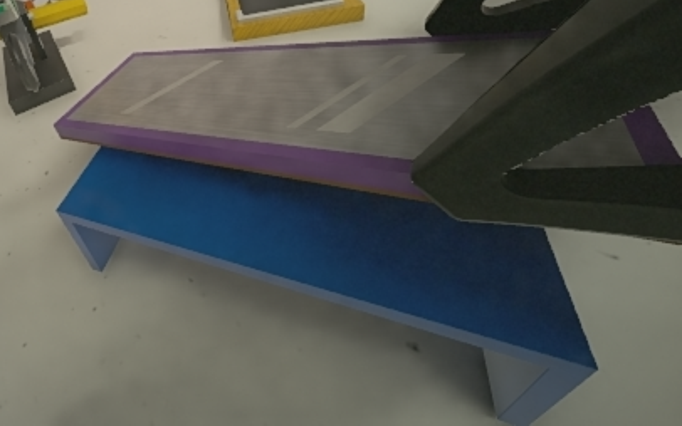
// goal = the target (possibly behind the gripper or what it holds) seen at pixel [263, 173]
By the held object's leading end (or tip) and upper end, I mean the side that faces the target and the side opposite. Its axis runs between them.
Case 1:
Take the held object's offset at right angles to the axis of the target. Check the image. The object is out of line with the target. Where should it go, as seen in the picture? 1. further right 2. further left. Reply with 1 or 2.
2
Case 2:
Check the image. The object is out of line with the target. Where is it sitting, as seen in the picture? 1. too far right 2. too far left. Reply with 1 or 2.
1
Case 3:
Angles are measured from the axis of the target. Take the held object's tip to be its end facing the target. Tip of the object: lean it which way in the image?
Left
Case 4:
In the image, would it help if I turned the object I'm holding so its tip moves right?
No
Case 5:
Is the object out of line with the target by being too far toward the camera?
No
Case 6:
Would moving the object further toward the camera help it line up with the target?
Yes
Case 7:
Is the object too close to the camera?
No.
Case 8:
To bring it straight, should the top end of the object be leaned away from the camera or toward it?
Lean it 5 degrees toward the camera.
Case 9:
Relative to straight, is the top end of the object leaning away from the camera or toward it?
It leans 5 degrees away from the camera.
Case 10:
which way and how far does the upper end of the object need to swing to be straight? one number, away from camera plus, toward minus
-5°
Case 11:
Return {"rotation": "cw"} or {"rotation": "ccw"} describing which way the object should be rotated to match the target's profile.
{"rotation": "ccw"}
